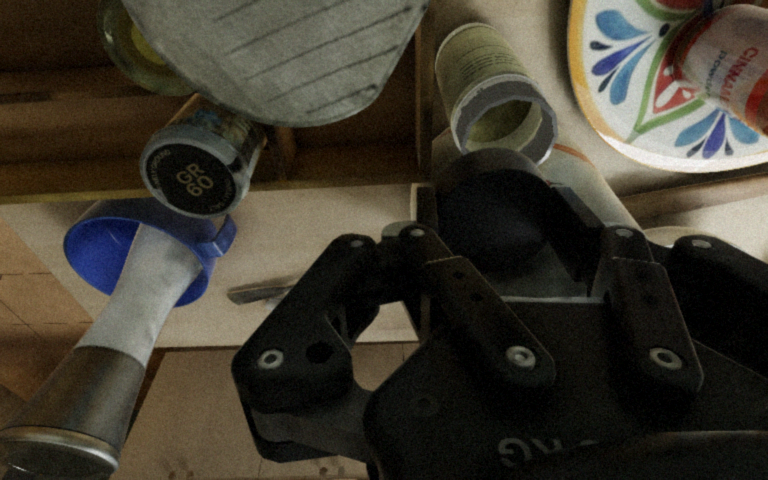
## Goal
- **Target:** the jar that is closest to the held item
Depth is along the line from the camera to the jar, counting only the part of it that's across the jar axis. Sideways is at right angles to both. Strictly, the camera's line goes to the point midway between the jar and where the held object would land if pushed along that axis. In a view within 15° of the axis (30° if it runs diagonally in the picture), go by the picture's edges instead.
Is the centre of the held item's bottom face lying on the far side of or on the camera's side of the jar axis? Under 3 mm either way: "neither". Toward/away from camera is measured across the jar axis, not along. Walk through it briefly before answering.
Leading end at (484, 201), jar at (509, 142)
Gap along the axis ≈ 27.1 mm
Pushed straight on, it lands at (473, 168)
Its miss has a component of 9.2 px away from the camera
Scale that way ≈ 1.77 px/mm
Offset = 9.2 / 1.77 = 5.2 mm
So: far side
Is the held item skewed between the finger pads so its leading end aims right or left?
left
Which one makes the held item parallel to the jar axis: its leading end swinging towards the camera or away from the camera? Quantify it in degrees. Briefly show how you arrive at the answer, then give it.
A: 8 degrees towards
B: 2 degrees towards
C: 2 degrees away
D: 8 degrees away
If it were straight, the held item would be seen about 40° from end-on
It's seen about 32° from end-on
Its tail end leans 40 - 32 = 8° towards the camera, so its leading end points away from the camera
So: A
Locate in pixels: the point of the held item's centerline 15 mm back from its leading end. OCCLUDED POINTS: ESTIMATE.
(492, 220)
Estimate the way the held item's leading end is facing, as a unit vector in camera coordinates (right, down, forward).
[0.01, -0.57, 0.82]
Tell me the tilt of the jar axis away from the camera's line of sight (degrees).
33
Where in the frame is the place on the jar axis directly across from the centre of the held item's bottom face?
(525, 174)
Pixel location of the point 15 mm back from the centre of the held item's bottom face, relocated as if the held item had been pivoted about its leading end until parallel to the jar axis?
(492, 224)
